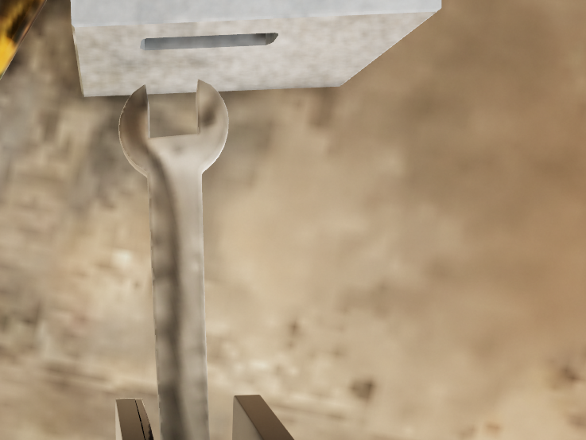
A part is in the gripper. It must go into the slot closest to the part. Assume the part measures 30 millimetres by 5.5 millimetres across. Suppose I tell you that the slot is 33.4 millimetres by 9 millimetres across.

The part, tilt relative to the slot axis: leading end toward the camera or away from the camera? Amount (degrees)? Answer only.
away, 10 degrees
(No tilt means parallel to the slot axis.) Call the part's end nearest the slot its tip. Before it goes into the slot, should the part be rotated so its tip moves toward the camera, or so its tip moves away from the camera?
It should be rotated so its tip moves toward the camera.
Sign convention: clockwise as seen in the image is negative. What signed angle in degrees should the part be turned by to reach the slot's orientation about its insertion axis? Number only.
-7
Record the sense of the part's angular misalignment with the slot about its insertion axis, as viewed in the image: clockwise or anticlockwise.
anticlockwise
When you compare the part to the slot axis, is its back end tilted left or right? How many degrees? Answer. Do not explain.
right, 2 degrees
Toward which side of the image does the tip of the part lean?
Left
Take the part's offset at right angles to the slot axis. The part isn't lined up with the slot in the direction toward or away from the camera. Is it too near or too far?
Too far
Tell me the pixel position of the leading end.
(171, 84)
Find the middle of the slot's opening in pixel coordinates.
(207, 41)
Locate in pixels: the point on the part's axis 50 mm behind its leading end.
(180, 261)
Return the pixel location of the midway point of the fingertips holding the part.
(187, 431)
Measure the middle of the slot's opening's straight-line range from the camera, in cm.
17.5 cm
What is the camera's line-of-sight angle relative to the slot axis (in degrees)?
72 degrees
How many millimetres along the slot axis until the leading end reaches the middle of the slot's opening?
5 mm
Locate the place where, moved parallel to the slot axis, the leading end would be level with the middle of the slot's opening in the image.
(171, 66)
